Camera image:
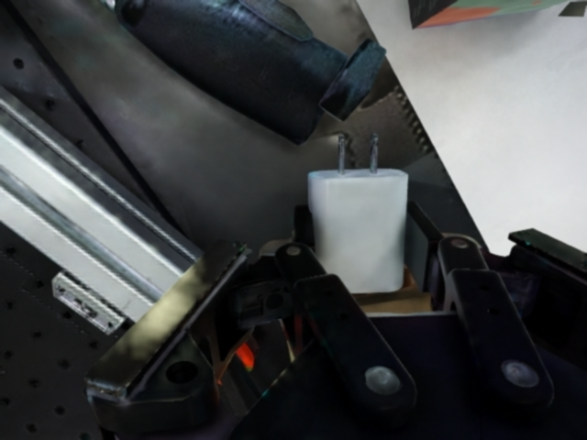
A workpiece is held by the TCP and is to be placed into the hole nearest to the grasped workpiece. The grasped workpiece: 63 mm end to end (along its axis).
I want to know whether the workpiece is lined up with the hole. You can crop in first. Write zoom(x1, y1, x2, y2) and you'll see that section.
zoom(210, 70, 480, 340)
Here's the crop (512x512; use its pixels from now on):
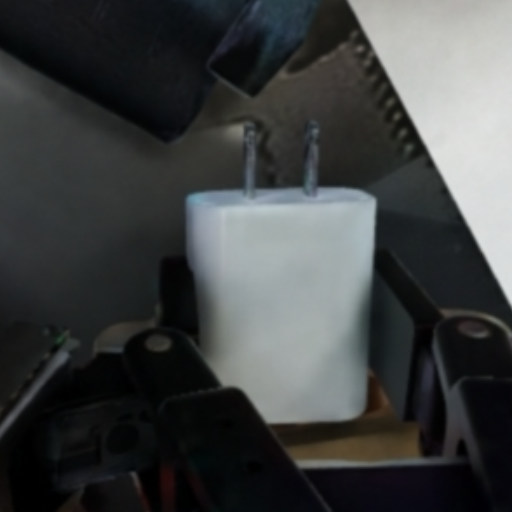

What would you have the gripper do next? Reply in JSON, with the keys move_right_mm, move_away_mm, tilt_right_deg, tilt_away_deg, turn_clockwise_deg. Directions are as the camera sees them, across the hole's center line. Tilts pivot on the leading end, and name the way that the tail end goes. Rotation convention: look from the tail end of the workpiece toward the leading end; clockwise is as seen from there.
{"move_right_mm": 6.1, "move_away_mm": 9.9, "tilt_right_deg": -8, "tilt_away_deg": -1, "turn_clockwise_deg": 0}
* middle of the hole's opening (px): [302, 400]
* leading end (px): [276, 402]
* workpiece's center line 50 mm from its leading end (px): [278, 183]
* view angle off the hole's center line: 65 deg
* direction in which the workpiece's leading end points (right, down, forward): [0.03, 0.97, 0.26]
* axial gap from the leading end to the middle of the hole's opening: 4.7 mm
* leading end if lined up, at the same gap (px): [300, 382]
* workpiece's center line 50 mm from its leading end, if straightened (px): [246, 186]
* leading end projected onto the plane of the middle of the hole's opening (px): [278, 421]
